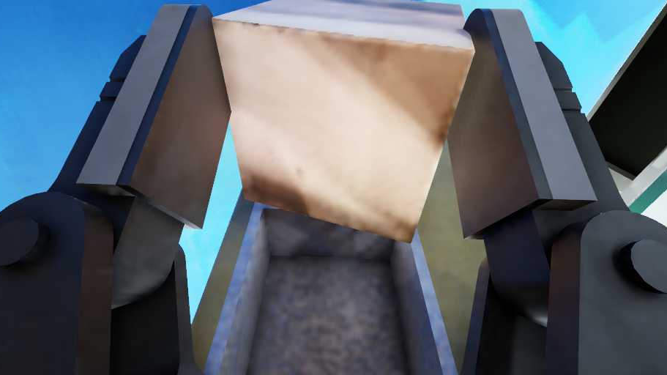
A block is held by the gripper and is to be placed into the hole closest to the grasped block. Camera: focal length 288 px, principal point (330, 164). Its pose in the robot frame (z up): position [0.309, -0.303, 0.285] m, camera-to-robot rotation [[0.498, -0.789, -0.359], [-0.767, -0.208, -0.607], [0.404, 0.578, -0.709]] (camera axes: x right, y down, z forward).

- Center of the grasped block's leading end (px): (345, 169)
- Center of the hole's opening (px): (332, 275)
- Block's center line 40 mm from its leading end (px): (356, 47)
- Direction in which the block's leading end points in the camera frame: [-0.04, 0.79, 0.61]
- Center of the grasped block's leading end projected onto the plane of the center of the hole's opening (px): (342, 202)
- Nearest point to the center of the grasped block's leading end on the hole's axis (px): (335, 241)

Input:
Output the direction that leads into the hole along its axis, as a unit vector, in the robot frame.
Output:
[-0.86, -0.51, 0.00]

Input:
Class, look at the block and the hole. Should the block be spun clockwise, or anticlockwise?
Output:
anticlockwise

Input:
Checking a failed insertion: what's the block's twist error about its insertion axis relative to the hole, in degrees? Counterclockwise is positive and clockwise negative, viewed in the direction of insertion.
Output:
-17.0°

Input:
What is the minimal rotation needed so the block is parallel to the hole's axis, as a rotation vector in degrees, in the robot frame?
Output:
[0, -1, 1]

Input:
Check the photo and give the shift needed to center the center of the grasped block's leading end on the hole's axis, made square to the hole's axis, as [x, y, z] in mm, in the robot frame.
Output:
[-7.9, 13.3, 25.6]

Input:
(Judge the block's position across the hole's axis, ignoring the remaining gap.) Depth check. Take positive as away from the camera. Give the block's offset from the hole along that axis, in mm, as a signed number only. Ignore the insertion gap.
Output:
+29.9

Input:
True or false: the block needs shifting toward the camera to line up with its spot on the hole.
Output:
True

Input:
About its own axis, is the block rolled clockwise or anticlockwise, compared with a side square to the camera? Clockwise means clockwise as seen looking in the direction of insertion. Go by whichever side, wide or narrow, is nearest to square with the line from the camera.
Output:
Clockwise

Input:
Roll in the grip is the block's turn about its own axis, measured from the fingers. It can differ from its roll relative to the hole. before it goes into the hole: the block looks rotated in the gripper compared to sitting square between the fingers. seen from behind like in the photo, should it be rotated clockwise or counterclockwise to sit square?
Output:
counterclockwise
